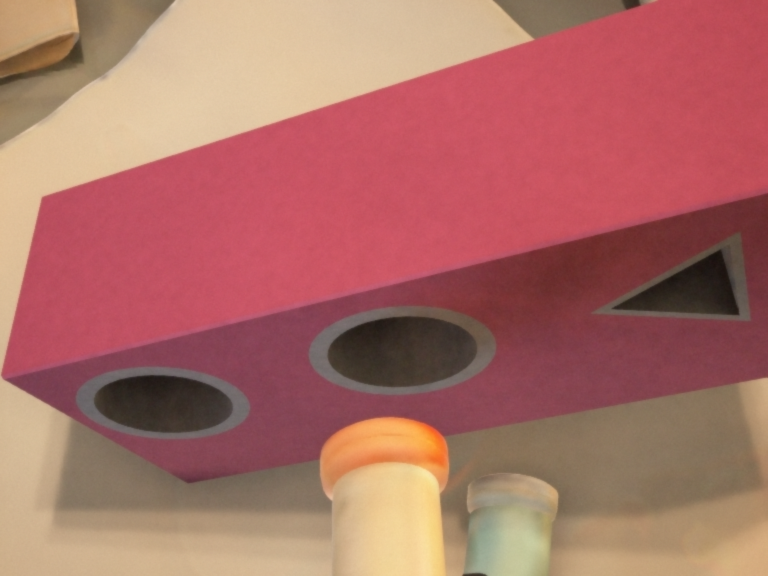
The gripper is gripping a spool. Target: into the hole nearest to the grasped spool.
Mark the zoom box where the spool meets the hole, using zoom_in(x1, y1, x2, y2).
zoom_in(60, 116, 520, 576)
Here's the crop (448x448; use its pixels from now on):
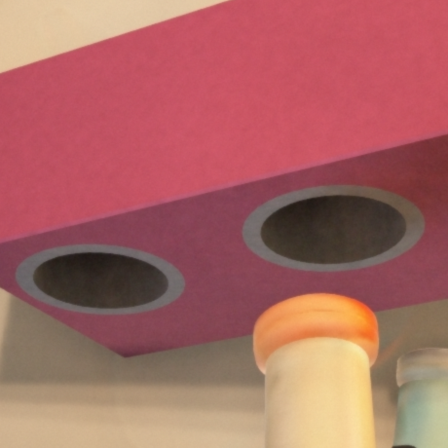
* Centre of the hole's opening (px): [333, 232]
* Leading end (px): [315, 324]
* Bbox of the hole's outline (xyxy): [260, 195, 406, 264]
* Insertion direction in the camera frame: [-0.03, -0.84, 0.54]
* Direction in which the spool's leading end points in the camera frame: [-0.03, -0.72, 0.69]
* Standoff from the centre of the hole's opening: 18.8 mm
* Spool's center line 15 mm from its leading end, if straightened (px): [318, 426]

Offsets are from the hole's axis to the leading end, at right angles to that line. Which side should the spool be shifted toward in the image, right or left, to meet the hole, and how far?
Right, 3.3 mm

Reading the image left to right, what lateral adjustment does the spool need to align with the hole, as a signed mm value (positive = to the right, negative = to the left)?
+3.3 mm

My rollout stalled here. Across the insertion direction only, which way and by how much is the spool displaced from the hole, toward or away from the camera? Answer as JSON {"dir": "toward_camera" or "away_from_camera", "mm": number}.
{"dir": "toward_camera", "mm": 6.3}

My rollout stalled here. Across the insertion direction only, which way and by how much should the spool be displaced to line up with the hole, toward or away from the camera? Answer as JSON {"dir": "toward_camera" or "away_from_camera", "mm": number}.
{"dir": "away_from_camera", "mm": 6.3}

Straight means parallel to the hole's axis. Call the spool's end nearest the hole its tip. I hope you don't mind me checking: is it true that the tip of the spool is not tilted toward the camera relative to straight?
Yes
